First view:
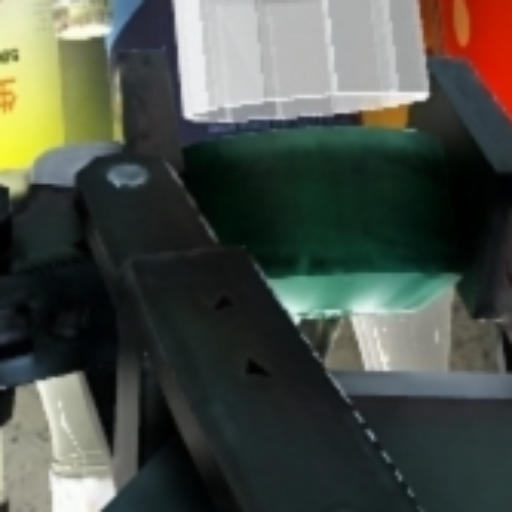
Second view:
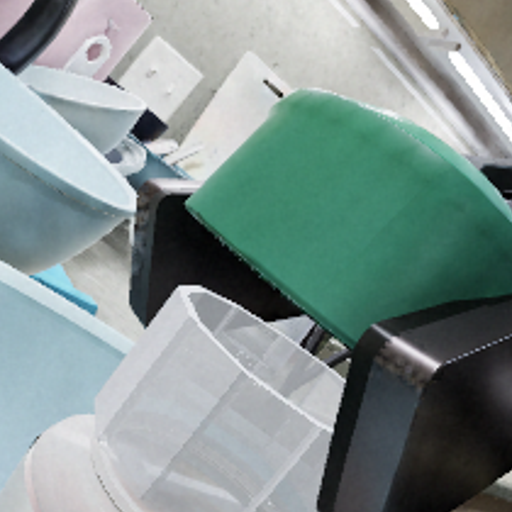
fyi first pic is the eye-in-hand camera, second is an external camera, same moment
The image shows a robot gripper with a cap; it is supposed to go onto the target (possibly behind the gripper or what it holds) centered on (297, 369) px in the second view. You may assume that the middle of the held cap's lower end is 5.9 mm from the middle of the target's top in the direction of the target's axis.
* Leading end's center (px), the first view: (295, 150)
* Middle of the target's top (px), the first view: (304, 107)
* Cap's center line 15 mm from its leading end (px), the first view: (307, 256)
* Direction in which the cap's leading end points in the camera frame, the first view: [-0.05, -0.95, 0.31]
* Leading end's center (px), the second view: (307, 319)
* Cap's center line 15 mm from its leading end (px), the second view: (387, 226)
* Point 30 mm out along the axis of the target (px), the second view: (441, 172)
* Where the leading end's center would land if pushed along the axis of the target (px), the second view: (278, 357)
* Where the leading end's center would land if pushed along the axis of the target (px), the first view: (291, 109)

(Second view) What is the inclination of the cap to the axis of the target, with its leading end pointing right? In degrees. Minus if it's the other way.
-4

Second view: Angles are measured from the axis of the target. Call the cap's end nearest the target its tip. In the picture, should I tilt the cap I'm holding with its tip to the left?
No

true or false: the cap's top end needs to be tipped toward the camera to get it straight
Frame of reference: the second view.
true
